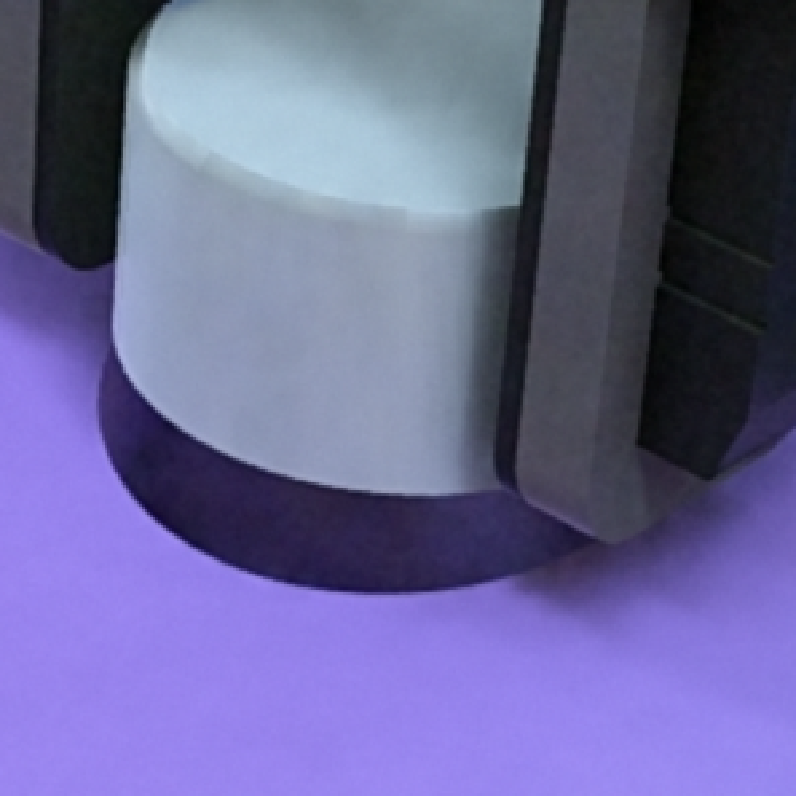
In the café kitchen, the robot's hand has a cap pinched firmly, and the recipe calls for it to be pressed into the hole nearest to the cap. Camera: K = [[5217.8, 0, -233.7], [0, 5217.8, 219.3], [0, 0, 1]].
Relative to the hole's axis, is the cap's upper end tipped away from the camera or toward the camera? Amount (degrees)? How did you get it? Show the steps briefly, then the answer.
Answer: If it were straight, the cap would be seen about 50° from end-on
It's seen about 58° from end-on
Its upper end leans 58 - 50 = 8° away from the camera, so its bottom points toward the camera
Final answer: away, 8 degrees
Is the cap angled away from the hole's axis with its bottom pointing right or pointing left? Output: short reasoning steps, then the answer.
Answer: Bottom at [394, 335]
10 mm back along its center line: [408, 190]
If it were straight, that would be at [388, 204]
The difference has a component of 20.6 px right
At about 17.21 px/mm, that's 20.6 / 17.21 = 1.2 mm
Its upper end leans asin(1.2 / 10) = 7° that way, so its bottom points left
Final answer: left
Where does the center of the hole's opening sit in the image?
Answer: [398, 383]
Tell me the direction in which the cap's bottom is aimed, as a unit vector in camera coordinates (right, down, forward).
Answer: [-0.02, 0.86, 0.51]
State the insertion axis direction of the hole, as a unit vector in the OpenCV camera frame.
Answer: [0.11, 0.78, 0.62]
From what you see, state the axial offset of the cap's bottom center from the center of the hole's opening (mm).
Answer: 3.8 mm
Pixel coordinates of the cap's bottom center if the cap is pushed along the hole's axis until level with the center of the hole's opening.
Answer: [397, 383]
